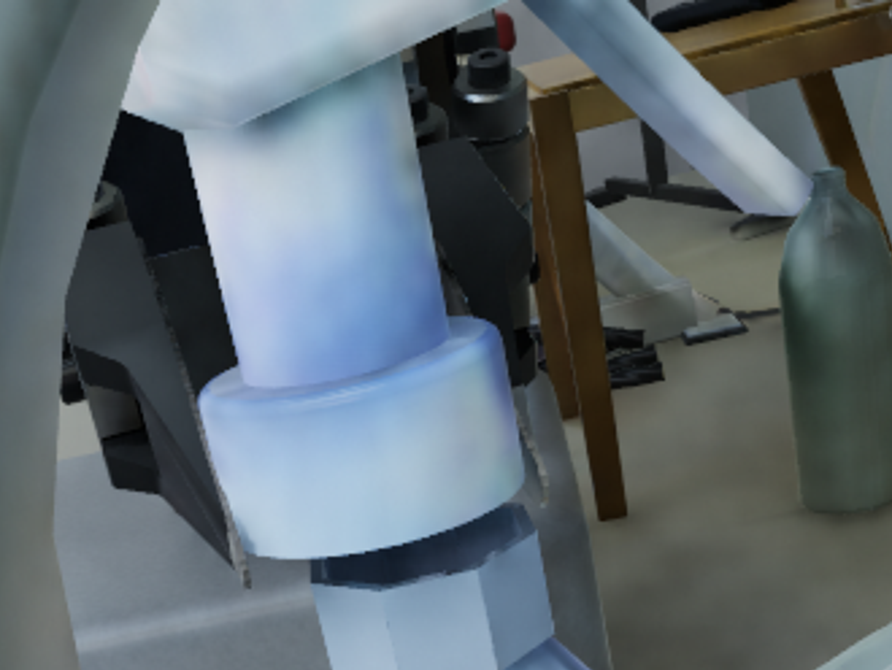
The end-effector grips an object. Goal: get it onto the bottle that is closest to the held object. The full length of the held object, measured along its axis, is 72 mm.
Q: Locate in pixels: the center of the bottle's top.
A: [418, 543]
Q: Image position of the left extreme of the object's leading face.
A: [232, 534]
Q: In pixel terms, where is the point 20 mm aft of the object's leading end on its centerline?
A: [337, 317]
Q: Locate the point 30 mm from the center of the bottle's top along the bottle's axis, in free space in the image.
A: [359, 270]
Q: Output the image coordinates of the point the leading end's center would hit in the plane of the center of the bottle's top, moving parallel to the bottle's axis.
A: [389, 558]
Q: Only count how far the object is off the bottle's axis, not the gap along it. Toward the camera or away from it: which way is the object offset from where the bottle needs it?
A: Toward
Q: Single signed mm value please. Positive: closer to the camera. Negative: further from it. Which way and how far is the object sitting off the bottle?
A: 2.7
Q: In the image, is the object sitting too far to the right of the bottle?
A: No
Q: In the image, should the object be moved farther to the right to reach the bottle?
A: Yes
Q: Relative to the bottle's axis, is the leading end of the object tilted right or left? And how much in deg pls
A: left, 0.9°
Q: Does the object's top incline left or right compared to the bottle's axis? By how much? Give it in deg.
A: right, 0.9°
